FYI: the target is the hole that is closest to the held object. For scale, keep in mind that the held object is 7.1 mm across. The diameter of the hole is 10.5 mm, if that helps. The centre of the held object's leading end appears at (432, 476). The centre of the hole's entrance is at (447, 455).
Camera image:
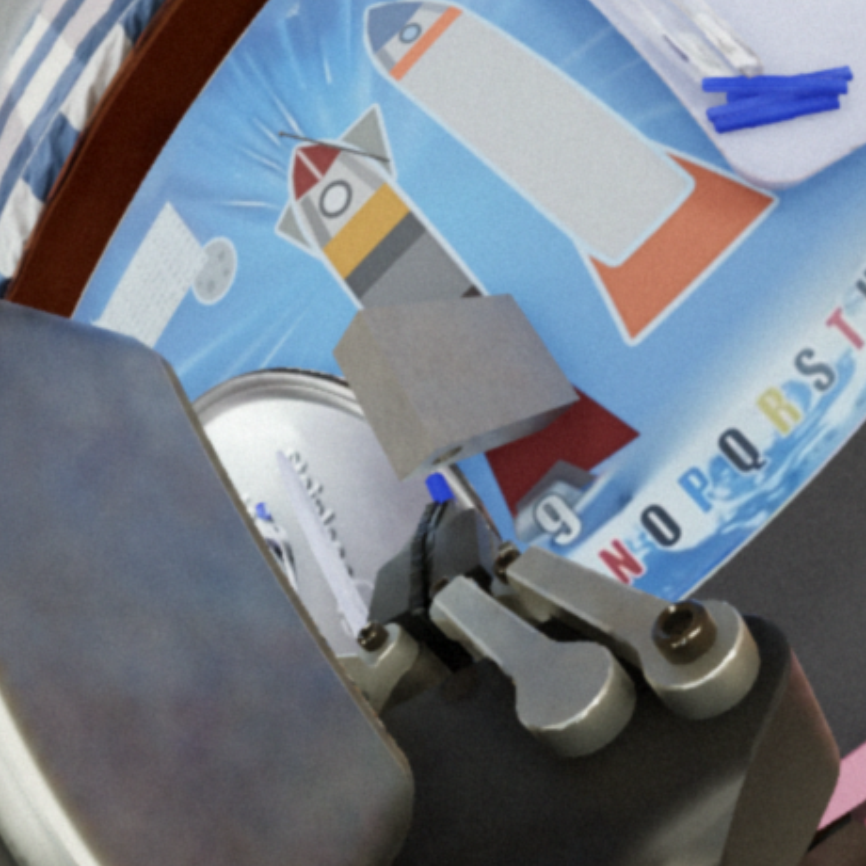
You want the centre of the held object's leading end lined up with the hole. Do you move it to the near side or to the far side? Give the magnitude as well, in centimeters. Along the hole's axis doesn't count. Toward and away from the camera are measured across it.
Unclear from this view: probably between 0.80 cm to the near side and 0.40 cm to the far side. I'd look again from closer, or from another side.
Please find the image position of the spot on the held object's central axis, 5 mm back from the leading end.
(439, 490)
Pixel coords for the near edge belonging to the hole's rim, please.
(445, 452)
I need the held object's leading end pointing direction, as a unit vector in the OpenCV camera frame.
[-0.38, -0.75, 0.53]
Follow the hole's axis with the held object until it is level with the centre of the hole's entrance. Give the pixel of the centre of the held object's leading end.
(426, 465)
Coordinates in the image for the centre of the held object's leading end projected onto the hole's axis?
(453, 466)
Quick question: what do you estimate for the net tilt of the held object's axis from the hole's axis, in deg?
14°
